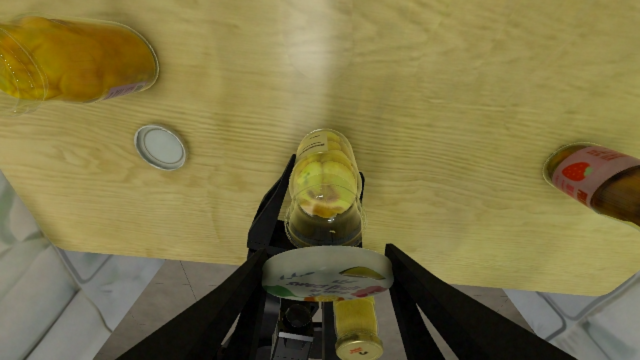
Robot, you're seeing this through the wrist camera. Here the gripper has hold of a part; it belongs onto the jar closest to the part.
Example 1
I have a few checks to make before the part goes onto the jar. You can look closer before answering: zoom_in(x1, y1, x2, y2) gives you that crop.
zoom_in(190, 120, 420, 350)
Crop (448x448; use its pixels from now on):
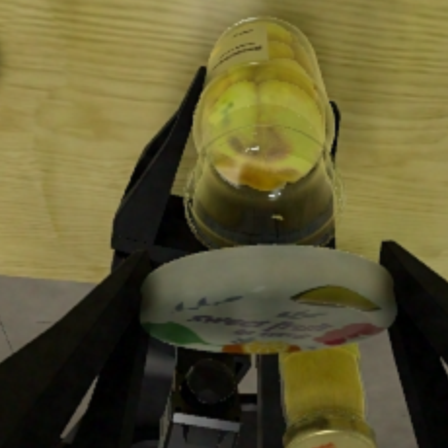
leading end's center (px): (266, 291)
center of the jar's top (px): (264, 212)
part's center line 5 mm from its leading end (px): (267, 312)
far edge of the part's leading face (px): (266, 321)
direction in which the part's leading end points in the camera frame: [-0.02, -0.79, 0.62]
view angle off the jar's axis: 43.3°
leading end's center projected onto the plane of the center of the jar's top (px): (264, 185)
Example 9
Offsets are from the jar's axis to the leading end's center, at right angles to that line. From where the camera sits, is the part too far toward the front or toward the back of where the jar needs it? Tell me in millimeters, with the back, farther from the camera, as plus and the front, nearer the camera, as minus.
-11.6 mm
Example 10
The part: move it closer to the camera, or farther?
Farther
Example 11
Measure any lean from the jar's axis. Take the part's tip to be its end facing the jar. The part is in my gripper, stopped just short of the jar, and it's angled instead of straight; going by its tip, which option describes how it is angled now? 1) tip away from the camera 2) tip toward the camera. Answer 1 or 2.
2
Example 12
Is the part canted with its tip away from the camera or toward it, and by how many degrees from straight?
Tip toward the camera, 20.9°
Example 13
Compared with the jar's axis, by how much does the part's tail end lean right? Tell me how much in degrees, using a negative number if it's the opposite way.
1.0
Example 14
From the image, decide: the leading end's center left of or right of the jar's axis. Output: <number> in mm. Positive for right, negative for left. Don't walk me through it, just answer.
0.2
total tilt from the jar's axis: 21.0°
